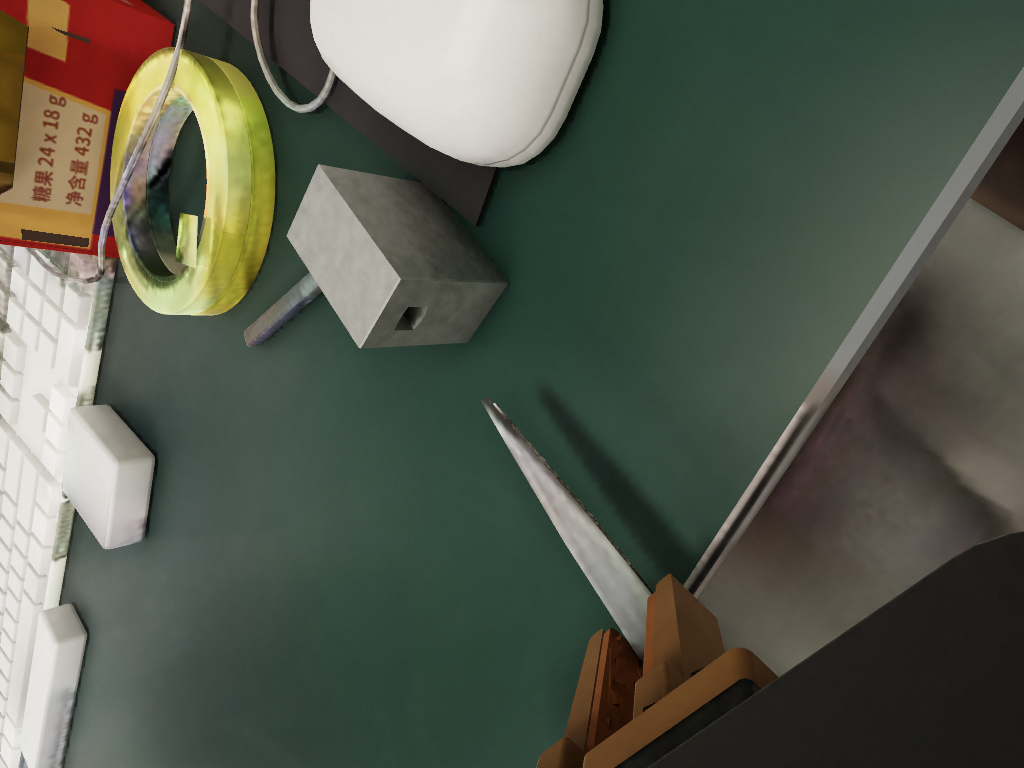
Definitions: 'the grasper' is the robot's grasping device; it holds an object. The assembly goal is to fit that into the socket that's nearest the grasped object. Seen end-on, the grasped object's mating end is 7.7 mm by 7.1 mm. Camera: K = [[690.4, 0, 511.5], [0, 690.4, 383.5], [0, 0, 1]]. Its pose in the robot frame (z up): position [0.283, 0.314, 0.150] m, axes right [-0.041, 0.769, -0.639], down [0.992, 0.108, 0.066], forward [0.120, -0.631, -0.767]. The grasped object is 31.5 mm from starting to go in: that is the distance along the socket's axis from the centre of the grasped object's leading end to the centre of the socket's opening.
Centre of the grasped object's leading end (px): [488, 402]
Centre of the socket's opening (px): [411, 318]
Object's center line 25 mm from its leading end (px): [545, 481]
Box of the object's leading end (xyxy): [480, 396, 496, 407]
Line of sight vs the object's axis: 66°
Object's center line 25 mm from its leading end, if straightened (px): [545, 481]
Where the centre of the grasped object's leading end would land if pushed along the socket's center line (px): [425, 314]

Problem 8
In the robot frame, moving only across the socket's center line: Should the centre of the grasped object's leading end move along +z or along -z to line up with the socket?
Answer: +z

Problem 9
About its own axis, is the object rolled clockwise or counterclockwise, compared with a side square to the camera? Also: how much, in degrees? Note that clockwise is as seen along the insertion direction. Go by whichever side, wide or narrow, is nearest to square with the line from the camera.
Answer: 9° counterclockwise

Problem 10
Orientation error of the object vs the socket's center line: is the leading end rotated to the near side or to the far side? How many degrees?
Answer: 1° to the far side

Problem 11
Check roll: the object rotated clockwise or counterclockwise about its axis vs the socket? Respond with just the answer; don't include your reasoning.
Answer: Clockwise

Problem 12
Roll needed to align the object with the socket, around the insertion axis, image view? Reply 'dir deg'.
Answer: ccw 28

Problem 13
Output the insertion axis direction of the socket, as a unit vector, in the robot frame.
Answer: [-0.66, -0.75, 0.00]

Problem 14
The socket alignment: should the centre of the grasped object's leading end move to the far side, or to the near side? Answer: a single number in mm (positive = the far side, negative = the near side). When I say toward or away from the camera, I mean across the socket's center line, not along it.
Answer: -2.1

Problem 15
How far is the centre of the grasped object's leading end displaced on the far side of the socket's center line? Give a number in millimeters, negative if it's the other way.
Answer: 2.1

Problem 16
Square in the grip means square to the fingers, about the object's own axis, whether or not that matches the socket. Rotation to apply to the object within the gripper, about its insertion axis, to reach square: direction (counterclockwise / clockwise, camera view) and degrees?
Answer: counterclockwise, 15°

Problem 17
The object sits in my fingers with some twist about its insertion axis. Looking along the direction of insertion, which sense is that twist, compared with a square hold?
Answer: Clockwise

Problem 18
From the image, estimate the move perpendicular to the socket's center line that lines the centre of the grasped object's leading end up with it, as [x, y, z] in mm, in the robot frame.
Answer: [1.2, -1.1, 3.9]

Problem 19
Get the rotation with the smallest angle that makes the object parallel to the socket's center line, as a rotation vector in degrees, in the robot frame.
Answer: [0, 0, 0]
